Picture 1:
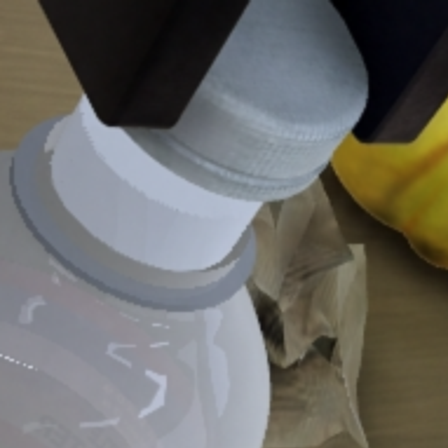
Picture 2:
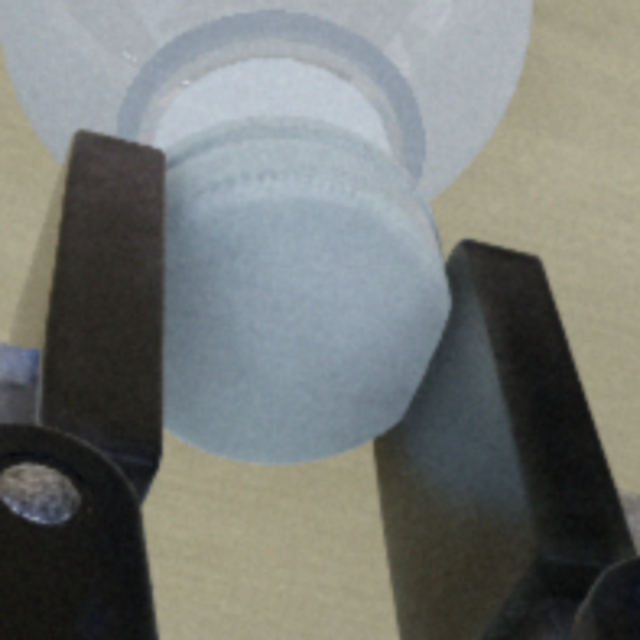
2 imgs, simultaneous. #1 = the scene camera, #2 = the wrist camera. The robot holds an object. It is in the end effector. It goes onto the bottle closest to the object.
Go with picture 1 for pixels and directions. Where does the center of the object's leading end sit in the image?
(210, 95)
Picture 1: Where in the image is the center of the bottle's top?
(179, 142)
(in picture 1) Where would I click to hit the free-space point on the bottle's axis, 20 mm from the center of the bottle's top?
(259, 9)
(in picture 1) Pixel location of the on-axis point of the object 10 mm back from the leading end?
(255, 35)
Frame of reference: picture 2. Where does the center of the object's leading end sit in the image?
(272, 263)
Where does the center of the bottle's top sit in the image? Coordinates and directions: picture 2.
(272, 216)
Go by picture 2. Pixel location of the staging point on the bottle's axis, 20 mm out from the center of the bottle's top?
(280, 356)
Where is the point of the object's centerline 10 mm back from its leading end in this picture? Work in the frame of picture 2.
(280, 325)
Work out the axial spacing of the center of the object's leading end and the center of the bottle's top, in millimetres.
7
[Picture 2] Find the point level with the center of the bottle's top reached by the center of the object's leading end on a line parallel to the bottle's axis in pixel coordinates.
(269, 215)
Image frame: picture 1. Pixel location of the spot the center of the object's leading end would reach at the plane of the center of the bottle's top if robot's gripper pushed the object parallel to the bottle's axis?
(182, 143)
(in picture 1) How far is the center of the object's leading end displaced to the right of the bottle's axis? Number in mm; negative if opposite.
0
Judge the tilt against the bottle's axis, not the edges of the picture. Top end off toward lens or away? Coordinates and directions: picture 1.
toward
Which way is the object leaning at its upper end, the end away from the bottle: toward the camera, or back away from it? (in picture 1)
Toward the camera
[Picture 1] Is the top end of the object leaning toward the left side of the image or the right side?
Right side
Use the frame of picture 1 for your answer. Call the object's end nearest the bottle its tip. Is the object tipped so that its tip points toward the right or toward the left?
Its tip points toward the left.
